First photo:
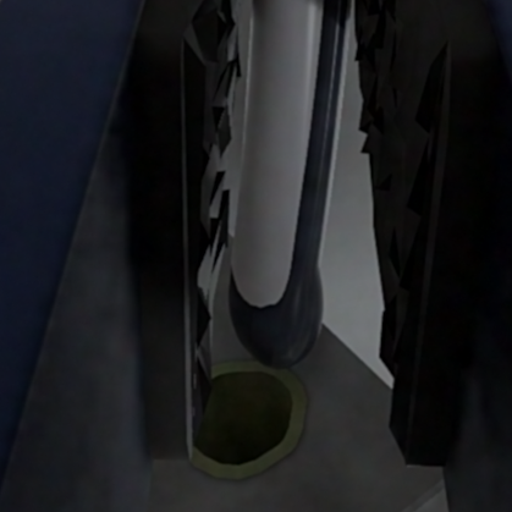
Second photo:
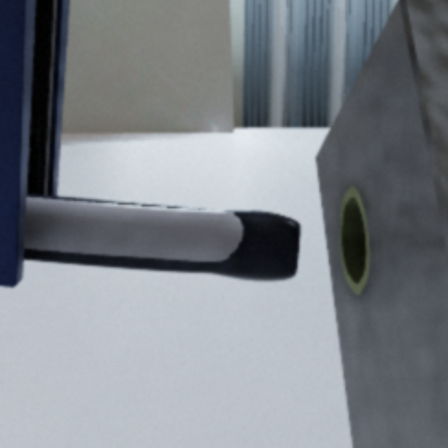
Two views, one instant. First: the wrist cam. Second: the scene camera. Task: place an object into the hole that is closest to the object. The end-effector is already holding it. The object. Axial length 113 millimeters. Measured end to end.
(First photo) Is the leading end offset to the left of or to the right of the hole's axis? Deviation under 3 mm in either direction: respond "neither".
right
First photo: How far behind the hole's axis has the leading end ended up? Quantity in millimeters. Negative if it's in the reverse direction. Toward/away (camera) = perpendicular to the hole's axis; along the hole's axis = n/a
1.5
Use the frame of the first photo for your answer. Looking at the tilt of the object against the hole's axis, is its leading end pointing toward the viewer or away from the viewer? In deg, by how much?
away, 7 degrees
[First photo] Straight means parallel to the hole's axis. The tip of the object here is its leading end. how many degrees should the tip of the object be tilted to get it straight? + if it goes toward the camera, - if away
+7°
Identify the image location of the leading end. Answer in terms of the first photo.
(273, 340)
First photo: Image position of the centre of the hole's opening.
(238, 414)
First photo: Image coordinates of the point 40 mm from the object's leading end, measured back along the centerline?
(291, 27)
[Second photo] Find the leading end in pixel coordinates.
(298, 249)
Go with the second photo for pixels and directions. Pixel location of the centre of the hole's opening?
(353, 240)
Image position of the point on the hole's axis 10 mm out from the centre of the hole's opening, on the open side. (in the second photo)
(287, 242)
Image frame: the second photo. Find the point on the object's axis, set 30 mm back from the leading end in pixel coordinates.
(103, 230)
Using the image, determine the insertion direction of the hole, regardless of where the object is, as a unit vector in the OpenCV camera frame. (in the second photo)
[0.98, -0.01, 0.20]
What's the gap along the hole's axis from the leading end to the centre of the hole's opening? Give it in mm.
7.2 mm
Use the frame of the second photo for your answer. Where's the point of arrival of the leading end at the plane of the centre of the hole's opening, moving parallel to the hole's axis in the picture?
(343, 248)
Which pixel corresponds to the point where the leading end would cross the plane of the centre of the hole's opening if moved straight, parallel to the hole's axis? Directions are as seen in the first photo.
(283, 390)
